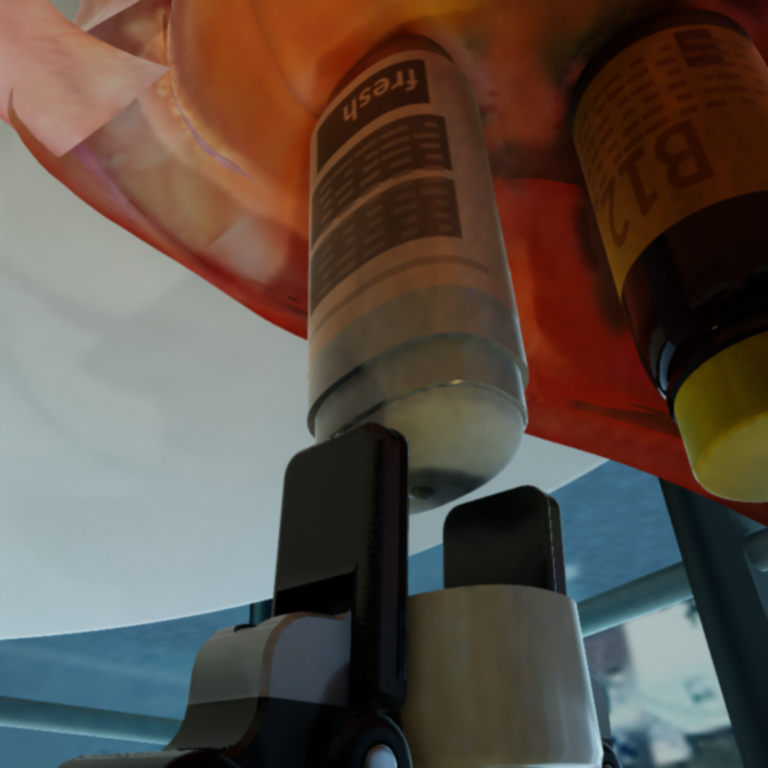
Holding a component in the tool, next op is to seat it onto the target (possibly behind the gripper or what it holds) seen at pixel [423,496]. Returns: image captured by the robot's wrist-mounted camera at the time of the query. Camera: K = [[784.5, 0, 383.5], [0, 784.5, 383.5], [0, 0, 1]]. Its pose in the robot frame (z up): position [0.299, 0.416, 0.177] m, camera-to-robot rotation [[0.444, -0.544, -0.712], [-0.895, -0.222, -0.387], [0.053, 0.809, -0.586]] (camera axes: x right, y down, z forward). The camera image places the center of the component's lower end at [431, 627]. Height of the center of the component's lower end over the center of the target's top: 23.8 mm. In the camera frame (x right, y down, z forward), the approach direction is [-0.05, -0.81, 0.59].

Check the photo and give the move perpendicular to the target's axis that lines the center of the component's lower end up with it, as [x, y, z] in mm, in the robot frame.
[-2.9, -2.4, 0.0]
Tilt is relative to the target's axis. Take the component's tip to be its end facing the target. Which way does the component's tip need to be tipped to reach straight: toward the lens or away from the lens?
Away from the lens, by 5°.
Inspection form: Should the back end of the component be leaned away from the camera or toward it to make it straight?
The back end should be leaned 5° toward the camera.
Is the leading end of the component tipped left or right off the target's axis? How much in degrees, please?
0°
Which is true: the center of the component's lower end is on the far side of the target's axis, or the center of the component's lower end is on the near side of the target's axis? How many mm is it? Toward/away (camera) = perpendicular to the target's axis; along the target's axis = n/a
near side, 3.7 mm
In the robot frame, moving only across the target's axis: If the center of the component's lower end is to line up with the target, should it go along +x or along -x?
-x
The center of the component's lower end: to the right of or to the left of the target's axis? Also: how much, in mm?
left, 0.6 mm
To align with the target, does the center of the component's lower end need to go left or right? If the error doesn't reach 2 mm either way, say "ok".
ok
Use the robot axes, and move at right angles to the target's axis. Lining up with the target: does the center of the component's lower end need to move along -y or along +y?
-y
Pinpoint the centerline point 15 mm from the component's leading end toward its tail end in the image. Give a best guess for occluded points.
[441, 737]
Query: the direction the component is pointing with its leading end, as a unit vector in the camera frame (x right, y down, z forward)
[-0.06, -0.86, 0.51]
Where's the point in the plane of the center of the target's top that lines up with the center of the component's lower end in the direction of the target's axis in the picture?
[418, 485]
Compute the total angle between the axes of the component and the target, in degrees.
5°
